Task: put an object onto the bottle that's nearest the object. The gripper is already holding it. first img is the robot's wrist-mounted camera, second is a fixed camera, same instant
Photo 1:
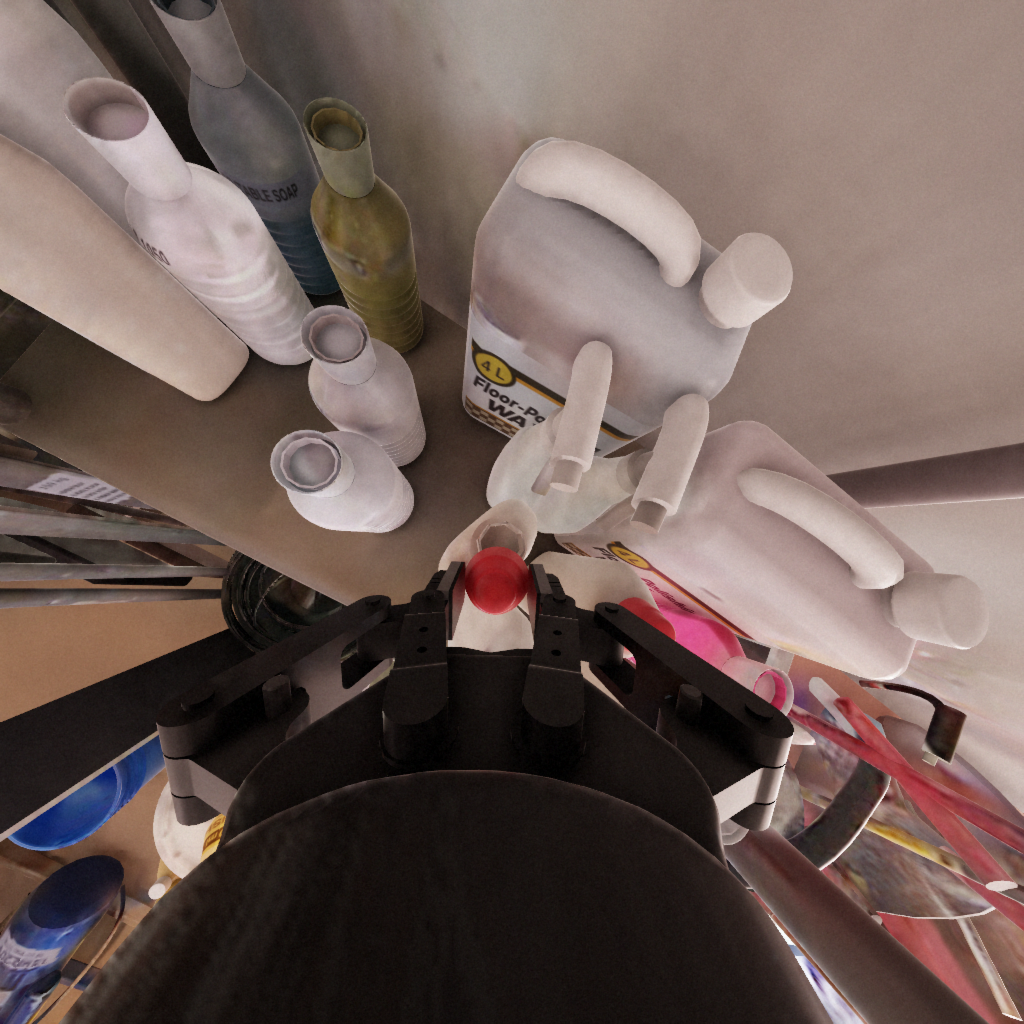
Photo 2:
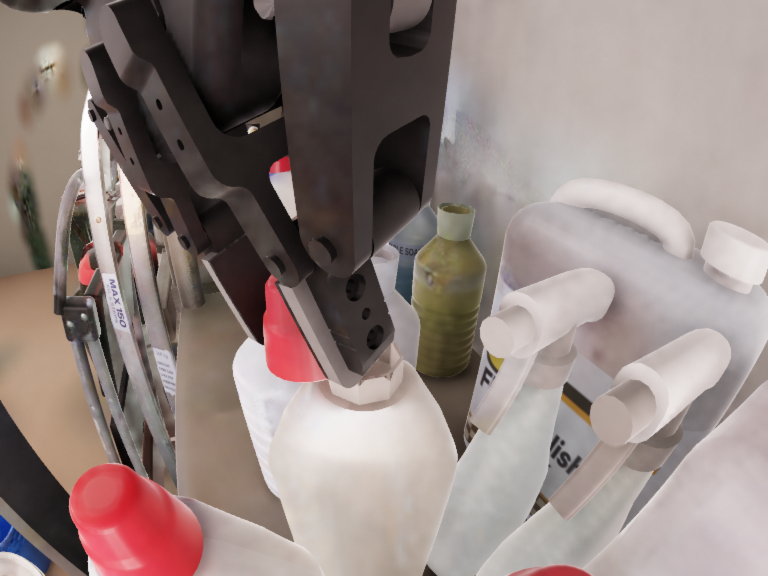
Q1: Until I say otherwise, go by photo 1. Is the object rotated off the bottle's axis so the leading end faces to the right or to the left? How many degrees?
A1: Right, 10 deg
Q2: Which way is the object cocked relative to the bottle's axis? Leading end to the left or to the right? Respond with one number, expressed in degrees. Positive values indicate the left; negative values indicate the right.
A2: -10
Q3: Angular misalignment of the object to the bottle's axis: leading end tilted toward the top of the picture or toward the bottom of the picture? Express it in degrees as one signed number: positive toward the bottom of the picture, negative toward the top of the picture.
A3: -3
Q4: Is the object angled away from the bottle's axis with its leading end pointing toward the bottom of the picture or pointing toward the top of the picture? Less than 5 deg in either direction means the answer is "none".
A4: none
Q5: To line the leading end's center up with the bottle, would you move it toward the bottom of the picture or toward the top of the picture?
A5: Up
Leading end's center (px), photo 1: (496, 579)
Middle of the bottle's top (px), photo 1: (502, 545)
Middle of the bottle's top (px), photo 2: (364, 353)
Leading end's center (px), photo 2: (318, 350)
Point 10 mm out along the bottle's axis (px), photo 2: (364, 331)
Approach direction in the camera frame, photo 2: [-0.03, 0.87, 0.49]
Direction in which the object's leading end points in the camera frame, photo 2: [0.14, 0.89, 0.43]
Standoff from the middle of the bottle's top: 10.0 mm
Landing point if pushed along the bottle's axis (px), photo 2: (320, 373)
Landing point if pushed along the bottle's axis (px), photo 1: (494, 576)
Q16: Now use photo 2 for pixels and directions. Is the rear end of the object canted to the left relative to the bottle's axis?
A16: Yes
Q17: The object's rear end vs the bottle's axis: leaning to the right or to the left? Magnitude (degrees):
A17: Left, 10 deg
